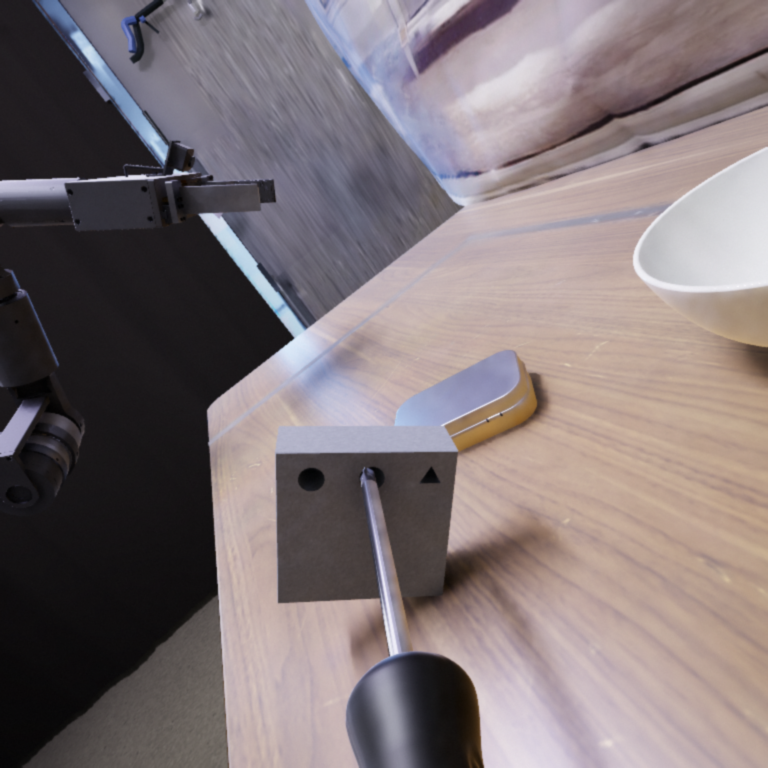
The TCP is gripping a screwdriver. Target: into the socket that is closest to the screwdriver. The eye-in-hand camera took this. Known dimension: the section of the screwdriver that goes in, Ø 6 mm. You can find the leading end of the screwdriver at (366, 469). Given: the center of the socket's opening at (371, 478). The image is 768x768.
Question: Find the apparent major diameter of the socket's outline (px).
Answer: 26

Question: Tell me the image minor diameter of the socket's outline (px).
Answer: 23

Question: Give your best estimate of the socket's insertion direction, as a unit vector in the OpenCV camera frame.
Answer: [-0.13, -0.33, 0.93]

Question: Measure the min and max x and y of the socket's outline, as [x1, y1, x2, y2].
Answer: [358, 467, 384, 490]

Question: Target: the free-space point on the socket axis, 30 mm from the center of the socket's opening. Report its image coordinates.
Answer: (380, 519)

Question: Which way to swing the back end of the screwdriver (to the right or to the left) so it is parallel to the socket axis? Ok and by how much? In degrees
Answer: 0°

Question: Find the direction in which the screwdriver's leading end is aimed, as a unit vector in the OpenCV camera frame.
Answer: [-0.12, -0.33, 0.94]

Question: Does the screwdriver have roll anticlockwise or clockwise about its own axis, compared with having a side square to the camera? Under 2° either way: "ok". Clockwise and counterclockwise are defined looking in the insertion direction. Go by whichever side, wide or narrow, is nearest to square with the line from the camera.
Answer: Clockwise

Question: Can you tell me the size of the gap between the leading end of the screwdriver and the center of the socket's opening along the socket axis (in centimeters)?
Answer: 0.50

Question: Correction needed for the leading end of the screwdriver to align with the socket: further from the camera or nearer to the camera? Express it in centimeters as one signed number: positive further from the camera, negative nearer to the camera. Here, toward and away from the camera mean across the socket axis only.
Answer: 0.77

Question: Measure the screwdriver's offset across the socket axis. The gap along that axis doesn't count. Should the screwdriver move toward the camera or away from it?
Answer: away

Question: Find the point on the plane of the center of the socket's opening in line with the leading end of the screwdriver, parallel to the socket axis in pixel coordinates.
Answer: (364, 463)

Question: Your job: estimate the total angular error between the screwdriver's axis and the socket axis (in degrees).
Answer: 1
